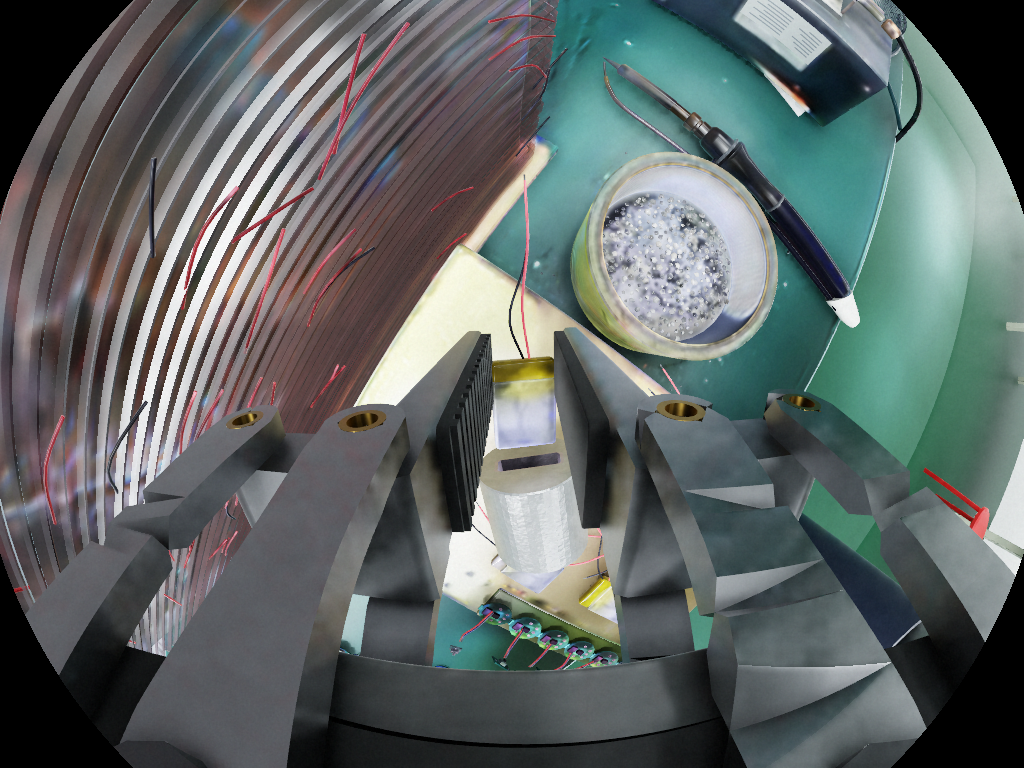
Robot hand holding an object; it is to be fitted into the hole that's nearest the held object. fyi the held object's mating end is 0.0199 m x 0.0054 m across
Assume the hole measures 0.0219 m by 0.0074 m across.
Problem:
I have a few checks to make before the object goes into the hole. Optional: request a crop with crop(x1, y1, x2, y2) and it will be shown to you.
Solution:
crop(380, 190, 710, 520)
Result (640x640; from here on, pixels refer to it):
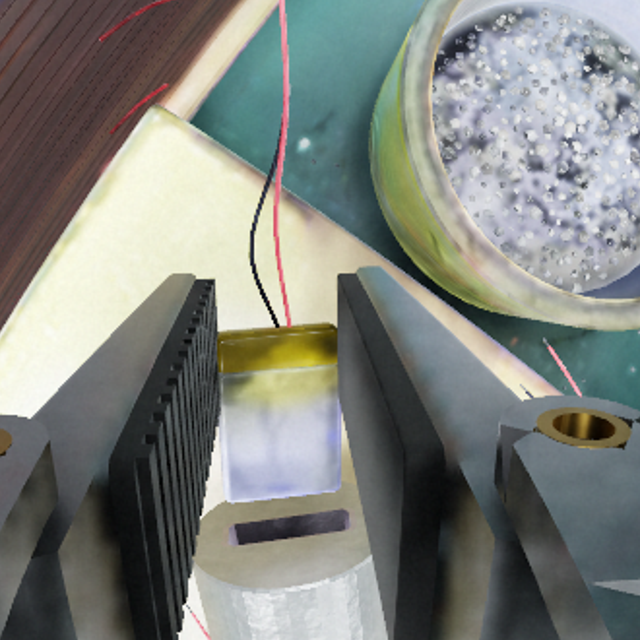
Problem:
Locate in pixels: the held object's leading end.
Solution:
[281, 491]
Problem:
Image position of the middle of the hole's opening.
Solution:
[288, 527]
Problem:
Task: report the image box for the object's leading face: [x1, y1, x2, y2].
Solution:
[222, 478, 342, 506]
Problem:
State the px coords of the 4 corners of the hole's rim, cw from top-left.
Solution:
[229, 524], [347, 508], [351, 529], [227, 546]
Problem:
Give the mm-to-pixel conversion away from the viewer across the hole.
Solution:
2.9
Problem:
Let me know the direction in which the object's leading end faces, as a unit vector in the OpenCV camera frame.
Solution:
[0.04, 0.94, 0.34]
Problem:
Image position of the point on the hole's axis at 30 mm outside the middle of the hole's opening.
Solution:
[262, 370]
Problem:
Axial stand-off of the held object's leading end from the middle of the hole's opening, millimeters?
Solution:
8.2 mm
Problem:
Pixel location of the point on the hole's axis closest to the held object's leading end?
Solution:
[282, 487]
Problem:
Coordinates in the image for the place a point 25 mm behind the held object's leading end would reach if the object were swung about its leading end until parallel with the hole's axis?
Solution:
[258, 354]
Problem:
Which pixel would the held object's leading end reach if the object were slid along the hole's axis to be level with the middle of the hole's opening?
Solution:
[288, 532]
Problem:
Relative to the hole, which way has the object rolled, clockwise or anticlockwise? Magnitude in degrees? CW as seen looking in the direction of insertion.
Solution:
8.9° anticlockwise
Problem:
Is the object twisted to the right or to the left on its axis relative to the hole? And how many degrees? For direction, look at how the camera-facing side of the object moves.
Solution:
8.9° right
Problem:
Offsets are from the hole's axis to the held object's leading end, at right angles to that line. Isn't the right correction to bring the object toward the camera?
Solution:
No
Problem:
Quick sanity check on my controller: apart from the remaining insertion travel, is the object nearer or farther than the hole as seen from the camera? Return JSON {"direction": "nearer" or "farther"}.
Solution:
{"direction": "nearer"}
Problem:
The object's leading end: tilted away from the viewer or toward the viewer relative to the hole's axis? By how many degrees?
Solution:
0.8° away
